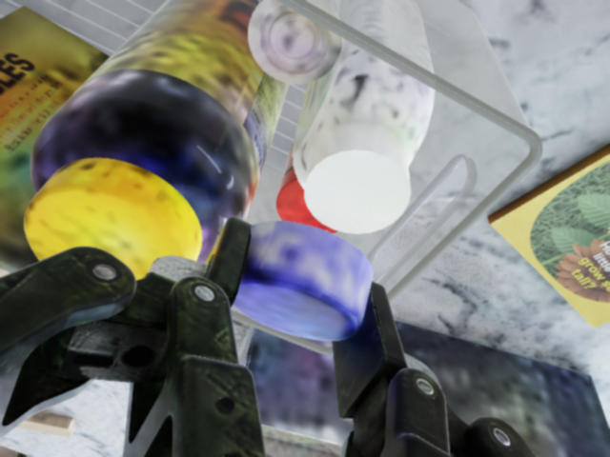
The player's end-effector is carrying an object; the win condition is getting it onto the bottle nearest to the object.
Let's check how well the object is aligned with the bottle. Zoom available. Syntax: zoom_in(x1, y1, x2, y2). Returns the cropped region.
zoom_in(170, 60, 450, 340)
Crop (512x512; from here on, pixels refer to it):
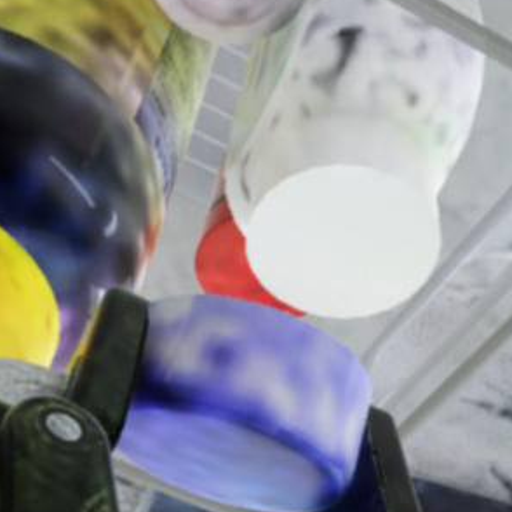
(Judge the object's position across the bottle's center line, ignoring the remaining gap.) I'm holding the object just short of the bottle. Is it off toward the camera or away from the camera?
It's off toward the camera.
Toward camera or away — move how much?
1.1 mm away from the camera.
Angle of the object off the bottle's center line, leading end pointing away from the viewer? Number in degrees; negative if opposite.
-18
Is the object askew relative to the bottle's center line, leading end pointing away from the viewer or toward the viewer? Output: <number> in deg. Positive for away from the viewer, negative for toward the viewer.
-18
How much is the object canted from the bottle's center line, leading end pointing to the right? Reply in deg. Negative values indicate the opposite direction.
9
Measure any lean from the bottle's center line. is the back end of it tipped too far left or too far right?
left
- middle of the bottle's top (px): [341, 247]
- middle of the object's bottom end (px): [250, 362]
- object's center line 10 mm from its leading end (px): [231, 419]
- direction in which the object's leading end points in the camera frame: [0.28, -0.83, 0.48]
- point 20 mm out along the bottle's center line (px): [337, 320]
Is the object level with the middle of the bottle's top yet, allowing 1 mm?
no
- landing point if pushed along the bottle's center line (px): [270, 235]
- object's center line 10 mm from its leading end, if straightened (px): [242, 410]
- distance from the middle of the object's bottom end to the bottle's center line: 13.3 mm
